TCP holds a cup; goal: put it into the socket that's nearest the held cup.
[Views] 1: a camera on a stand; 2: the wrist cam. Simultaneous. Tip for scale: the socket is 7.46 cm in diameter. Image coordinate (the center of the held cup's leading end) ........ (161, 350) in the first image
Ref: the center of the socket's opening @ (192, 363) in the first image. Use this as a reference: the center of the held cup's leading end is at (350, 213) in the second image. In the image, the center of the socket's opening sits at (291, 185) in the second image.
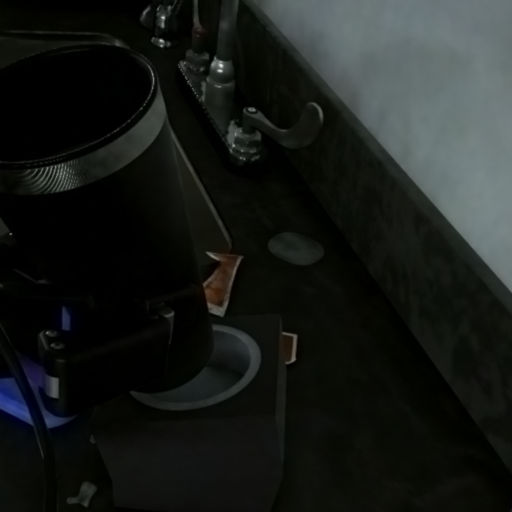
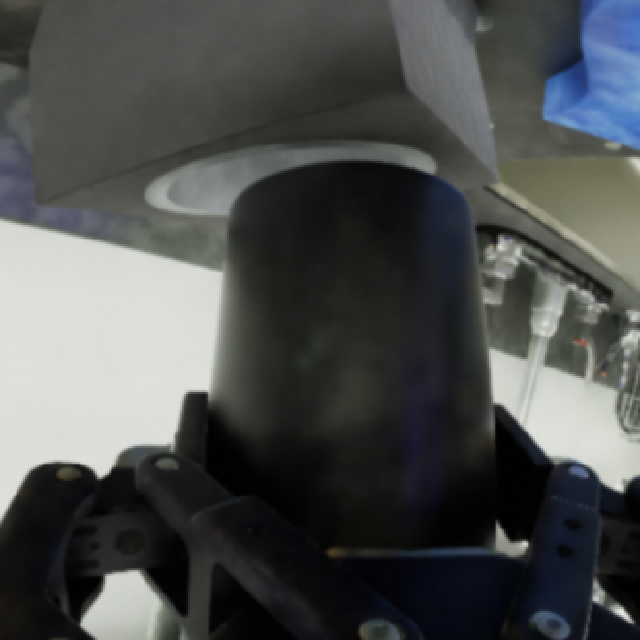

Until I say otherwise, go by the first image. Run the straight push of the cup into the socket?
No. Tilt the cup's rear end 5° right and 14° farther from the camera, pivoting on its leading end. Shift the cup 17.0 mm right and 5.7 mm closer to the camera. Then guide it straight in.
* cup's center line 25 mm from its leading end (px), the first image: (149, 324)
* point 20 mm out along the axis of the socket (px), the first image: (186, 338)
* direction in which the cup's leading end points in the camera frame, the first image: [0.12, 0.55, 0.82]
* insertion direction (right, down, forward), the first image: [0.11, 0.75, 0.66]
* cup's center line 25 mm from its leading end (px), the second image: (351, 297)
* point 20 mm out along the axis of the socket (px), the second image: (298, 250)
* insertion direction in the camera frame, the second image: [-0.10, -0.99, -0.07]
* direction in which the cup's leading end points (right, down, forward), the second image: [0.05, -0.99, 0.14]
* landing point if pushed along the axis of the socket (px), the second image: (345, 173)
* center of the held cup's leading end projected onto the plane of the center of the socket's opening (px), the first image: (165, 364)
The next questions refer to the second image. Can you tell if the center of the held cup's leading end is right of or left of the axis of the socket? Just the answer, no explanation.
right
